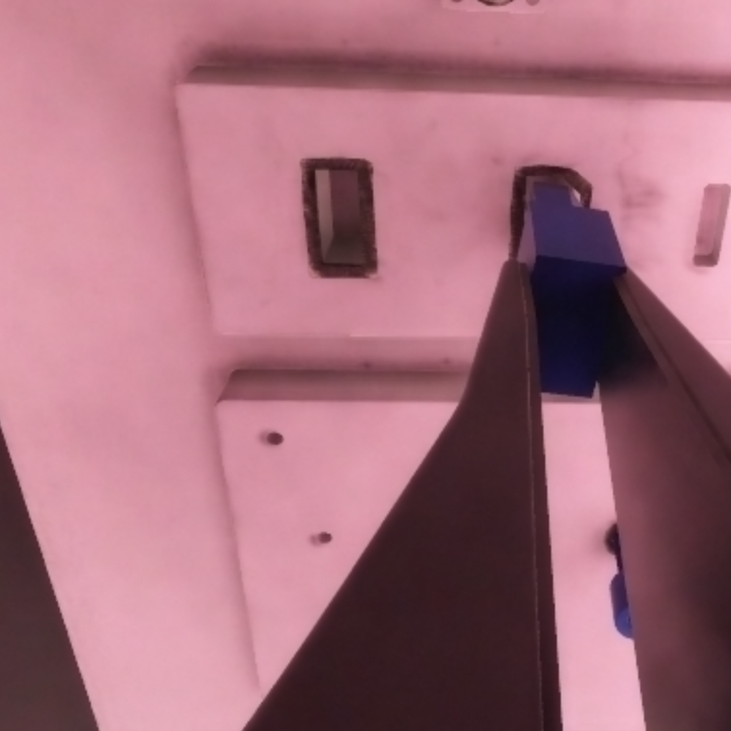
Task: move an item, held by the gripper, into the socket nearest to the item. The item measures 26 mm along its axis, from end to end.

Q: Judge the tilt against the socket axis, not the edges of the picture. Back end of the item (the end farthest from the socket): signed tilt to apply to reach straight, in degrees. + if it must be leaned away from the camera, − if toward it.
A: 2°

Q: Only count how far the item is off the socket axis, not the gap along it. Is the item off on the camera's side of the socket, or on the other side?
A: the camera's side
